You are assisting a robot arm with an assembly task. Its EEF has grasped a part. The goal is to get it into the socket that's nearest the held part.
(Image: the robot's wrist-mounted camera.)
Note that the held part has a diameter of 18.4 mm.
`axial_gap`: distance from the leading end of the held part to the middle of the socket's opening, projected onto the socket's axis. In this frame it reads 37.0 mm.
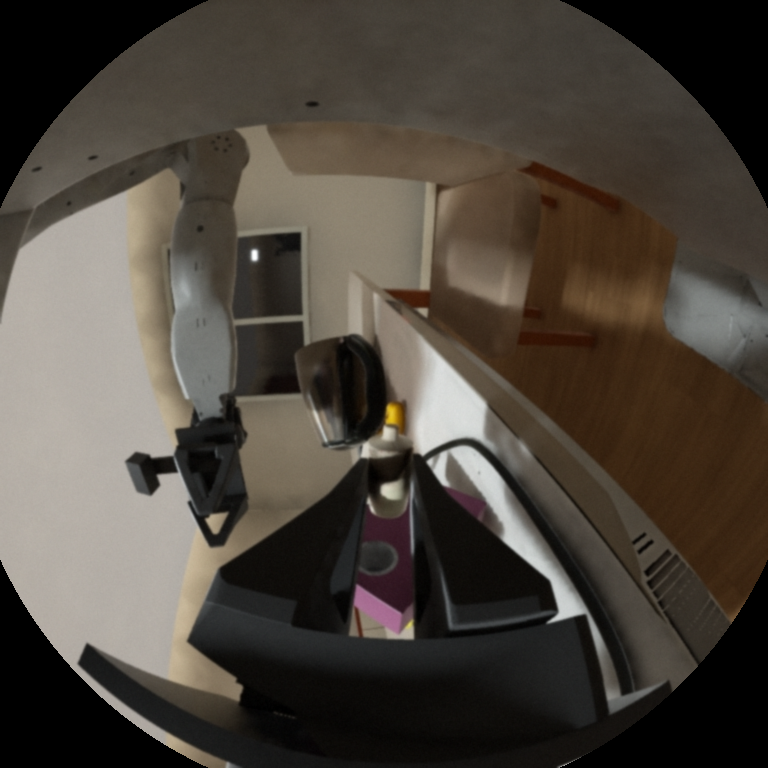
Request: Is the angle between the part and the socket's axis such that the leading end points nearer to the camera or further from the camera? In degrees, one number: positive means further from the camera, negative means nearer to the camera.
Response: -7

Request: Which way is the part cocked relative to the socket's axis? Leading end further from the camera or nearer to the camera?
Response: Nearer

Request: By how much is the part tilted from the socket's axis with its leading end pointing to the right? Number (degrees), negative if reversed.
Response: -1
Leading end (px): (387, 508)
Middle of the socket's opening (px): (375, 557)
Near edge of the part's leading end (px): (388, 519)
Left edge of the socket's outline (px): (356, 556)
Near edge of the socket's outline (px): (374, 572)
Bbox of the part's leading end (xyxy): [369, 498, 406, 519]
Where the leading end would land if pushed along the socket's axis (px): (386, 558)
